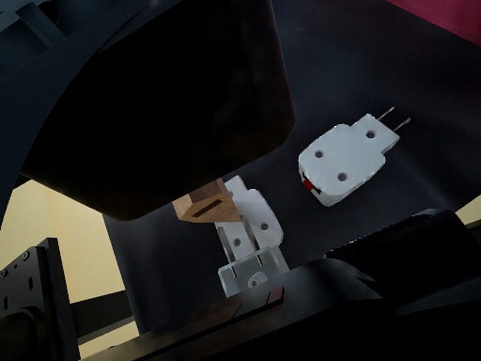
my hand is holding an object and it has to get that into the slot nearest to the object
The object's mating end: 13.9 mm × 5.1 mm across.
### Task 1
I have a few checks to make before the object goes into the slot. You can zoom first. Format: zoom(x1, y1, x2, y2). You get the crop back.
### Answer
zoom(120, 160, 270, 310)
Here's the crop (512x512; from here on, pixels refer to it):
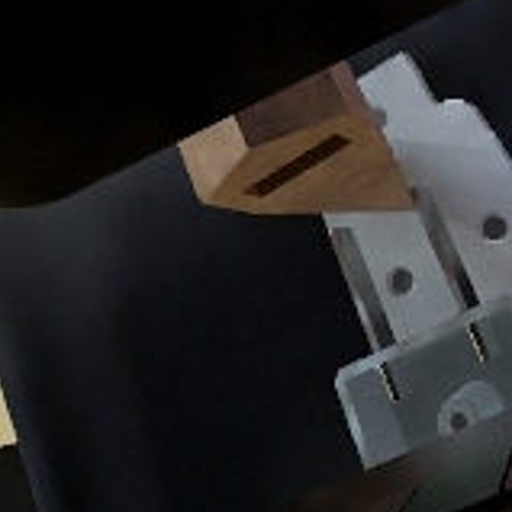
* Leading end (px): (378, 208)
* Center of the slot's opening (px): (297, 166)
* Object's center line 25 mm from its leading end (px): (456, 399)
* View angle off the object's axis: 79.6 degrees
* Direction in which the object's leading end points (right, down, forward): [-0.39, -0.86, 0.34]
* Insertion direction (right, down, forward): [-0.45, -0.80, 0.40]
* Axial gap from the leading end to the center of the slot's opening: 9 mm
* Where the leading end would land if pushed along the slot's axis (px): (351, 154)
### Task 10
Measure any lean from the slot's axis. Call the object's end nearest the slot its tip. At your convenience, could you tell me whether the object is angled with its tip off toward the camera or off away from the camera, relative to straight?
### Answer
Toward
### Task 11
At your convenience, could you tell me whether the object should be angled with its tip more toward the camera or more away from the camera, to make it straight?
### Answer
Away
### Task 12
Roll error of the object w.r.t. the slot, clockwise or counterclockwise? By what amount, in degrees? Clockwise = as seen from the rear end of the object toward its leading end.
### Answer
Counterclockwise, 7.3 degrees
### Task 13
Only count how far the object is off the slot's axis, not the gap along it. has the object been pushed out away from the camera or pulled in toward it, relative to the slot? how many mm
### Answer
pushed out away from the camera, 5 mm
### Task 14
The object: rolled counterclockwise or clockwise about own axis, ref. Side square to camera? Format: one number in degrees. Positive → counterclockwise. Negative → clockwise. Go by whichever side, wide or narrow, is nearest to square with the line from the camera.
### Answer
22.7
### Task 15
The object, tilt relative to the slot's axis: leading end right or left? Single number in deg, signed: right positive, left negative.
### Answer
3.8
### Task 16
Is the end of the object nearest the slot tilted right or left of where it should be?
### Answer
right
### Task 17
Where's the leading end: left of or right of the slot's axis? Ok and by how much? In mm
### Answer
Right, 7 mm
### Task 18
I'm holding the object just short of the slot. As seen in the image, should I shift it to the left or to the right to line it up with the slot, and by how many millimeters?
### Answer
To the left, 7 mm
